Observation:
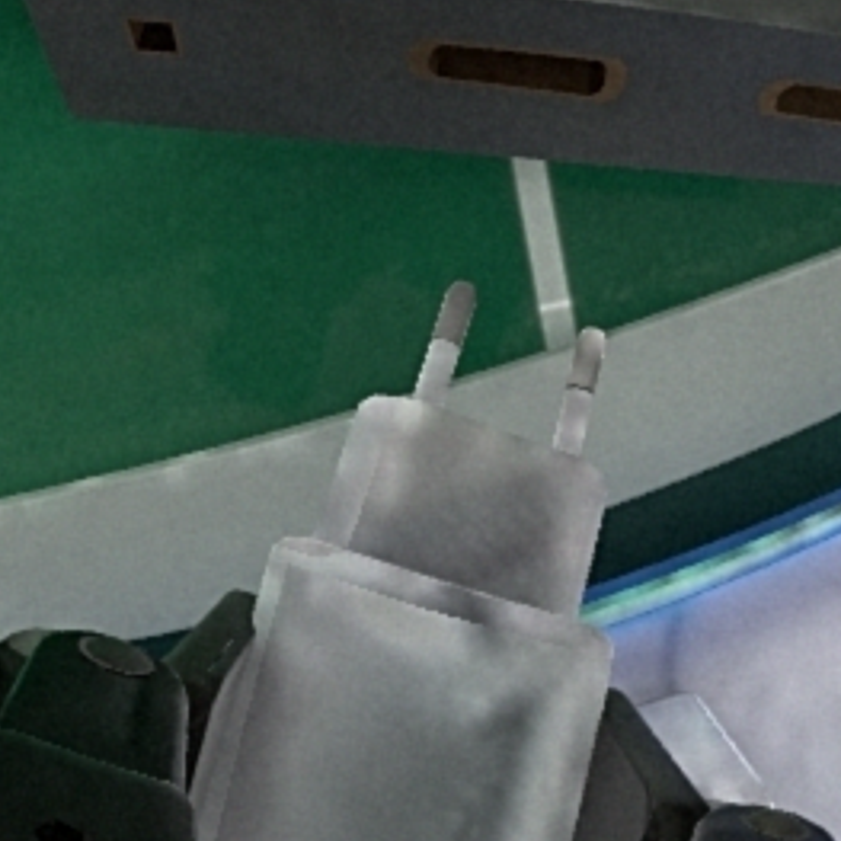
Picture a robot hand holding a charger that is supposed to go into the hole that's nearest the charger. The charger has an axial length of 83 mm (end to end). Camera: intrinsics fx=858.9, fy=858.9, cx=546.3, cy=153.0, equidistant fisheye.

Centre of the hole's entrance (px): (519, 68)
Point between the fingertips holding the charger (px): (405, 716)
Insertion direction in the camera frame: [-0.02, -0.84, 0.54]
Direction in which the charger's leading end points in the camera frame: [0.24, -0.79, 0.56]
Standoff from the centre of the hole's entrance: 34.8 mm
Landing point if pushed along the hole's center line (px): (528, 95)

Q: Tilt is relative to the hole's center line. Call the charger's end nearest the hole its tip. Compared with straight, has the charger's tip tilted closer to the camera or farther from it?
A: Farther from the camera.

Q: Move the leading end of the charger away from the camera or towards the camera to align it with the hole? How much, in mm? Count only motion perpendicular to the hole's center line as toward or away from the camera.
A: Towards, 6.6 mm

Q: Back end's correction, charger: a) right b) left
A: a
